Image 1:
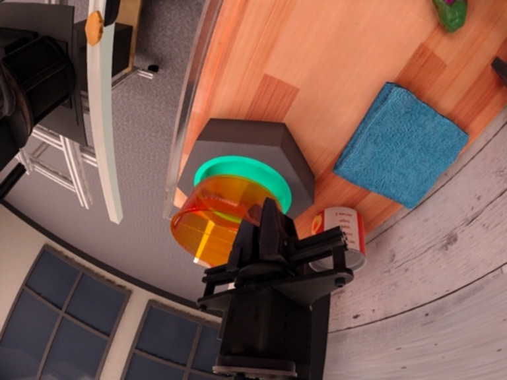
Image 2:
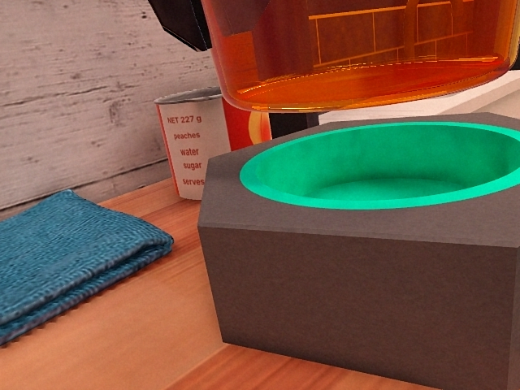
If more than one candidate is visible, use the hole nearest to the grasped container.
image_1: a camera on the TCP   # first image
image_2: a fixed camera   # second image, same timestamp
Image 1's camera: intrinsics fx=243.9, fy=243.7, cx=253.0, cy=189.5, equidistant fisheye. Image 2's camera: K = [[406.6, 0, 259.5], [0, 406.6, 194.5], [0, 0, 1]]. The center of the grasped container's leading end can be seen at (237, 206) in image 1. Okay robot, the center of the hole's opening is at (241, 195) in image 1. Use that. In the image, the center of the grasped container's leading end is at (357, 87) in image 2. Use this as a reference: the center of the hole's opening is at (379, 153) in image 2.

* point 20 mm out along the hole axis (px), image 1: (236, 211)
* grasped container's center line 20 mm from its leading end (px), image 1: (230, 225)
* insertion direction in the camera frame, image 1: [0.20, -0.72, 0.67]
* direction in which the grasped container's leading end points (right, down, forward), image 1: [0.21, -0.71, 0.68]
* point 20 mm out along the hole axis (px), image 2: (376, 92)
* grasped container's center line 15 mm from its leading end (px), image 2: (354, 32)
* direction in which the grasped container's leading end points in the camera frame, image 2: [0.14, 0.93, 0.35]
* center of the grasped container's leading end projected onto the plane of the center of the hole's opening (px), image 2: (362, 164)
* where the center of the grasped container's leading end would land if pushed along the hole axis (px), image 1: (243, 186)

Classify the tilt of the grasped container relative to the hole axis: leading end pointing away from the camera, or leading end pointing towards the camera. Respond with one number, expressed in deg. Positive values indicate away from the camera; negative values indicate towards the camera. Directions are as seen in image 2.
1

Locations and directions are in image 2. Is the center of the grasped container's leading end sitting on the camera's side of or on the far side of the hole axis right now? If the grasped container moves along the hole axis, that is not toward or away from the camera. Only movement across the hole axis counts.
camera's side

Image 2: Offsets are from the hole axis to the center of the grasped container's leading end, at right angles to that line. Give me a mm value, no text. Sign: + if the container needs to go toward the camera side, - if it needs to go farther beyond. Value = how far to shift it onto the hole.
-10.9

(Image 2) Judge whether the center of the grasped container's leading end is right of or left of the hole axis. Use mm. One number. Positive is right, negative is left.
-5.4
